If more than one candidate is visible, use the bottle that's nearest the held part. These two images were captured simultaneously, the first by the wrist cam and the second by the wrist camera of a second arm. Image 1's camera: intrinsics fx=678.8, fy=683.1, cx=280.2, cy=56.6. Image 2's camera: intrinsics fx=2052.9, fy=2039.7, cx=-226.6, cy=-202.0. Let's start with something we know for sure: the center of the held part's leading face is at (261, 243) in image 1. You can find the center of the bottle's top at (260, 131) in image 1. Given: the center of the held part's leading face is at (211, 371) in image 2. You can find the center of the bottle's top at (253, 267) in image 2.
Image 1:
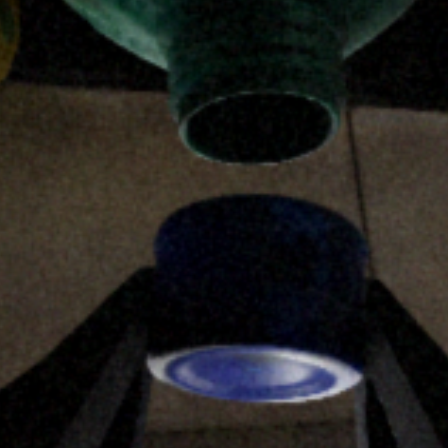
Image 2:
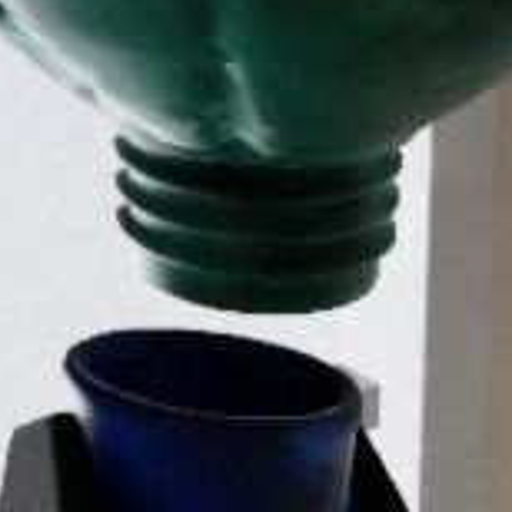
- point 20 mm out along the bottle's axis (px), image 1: (267, 249)
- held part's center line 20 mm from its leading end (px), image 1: (254, 374)
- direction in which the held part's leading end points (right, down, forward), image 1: [0.03, -0.77, 0.64]
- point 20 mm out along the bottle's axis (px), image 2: (249, 434)
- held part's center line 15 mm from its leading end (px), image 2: (201, 496)
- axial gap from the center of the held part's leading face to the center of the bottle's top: 16 mm
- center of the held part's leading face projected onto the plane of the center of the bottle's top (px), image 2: (213, 241)
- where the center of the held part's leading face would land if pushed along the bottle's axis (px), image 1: (256, 154)
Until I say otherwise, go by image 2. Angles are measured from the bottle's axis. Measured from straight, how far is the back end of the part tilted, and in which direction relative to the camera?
8°, toward the camera
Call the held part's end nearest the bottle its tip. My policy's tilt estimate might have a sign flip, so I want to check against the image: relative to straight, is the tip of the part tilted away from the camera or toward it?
The tip is tilted away from the camera.
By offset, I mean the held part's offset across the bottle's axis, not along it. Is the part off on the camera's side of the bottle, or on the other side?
the other side
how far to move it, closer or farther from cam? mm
closer, 7 mm
